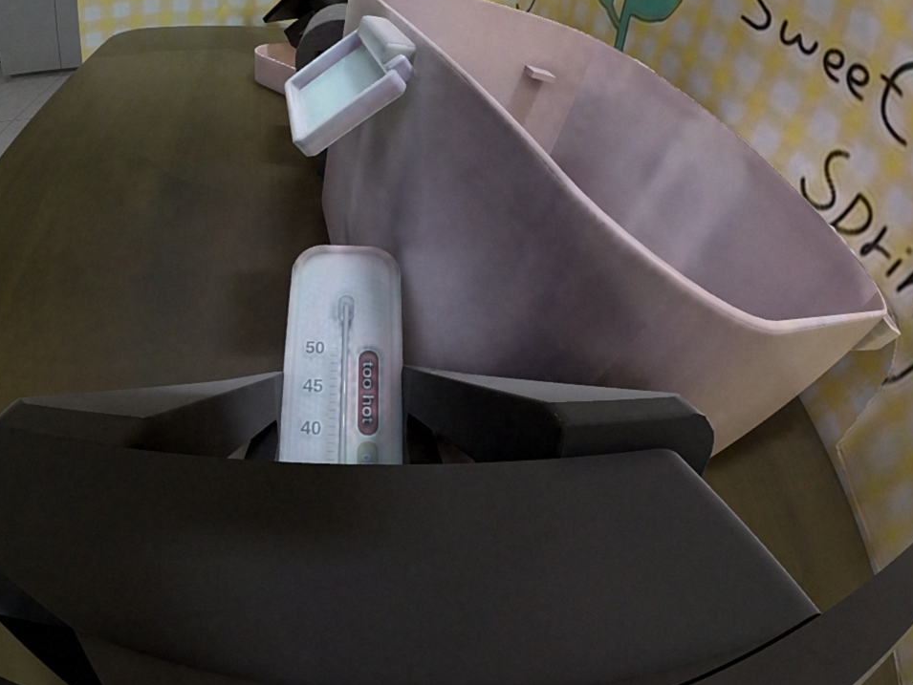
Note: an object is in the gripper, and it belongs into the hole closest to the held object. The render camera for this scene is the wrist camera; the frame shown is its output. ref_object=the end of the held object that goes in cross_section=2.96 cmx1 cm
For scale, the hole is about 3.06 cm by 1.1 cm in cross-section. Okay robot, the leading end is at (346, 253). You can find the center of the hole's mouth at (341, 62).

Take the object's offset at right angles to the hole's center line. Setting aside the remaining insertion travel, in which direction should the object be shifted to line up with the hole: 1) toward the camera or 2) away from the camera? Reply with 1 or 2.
1

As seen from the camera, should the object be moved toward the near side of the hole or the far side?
near

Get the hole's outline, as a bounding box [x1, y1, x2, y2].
[312, 49, 370, 74]

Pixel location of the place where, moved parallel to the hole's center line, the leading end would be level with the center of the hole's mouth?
(351, 76)

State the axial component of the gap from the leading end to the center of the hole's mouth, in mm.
155.1 mm

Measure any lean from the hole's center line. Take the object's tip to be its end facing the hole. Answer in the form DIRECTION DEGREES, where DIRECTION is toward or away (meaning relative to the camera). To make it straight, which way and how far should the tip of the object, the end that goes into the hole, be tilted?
away 16

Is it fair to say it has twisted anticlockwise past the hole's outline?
Yes

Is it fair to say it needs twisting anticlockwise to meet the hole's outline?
No
